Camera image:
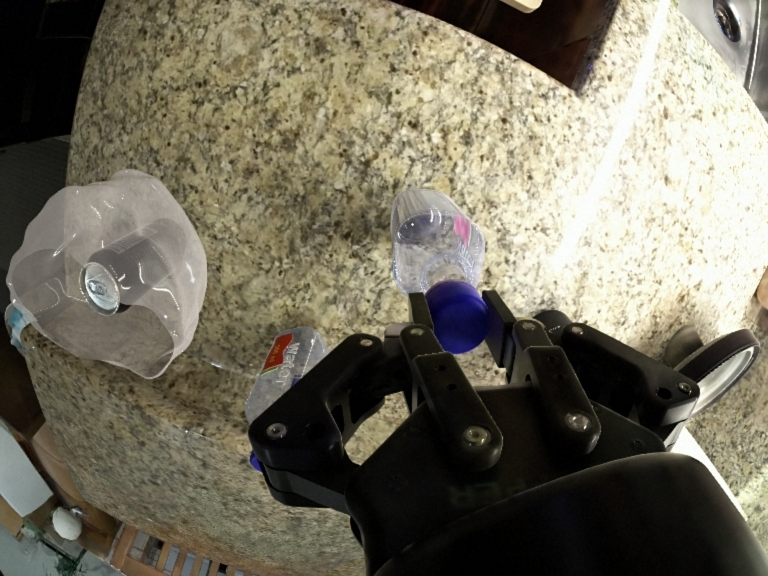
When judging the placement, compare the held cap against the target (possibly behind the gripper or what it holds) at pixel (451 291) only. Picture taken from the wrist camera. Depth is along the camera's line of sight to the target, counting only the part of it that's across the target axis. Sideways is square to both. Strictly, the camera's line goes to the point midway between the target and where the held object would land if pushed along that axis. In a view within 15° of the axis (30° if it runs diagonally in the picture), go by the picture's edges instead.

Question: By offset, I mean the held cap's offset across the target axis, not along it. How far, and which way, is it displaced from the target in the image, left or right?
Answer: 3 mm left
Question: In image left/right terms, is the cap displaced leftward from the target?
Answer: Yes
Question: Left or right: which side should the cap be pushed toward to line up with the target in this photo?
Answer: right
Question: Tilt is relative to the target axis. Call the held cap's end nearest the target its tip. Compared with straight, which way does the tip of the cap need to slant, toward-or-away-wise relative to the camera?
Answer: Toward the camera
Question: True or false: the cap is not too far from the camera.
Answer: True
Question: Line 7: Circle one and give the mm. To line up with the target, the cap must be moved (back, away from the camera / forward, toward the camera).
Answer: Back, away from the camera, 4 mm
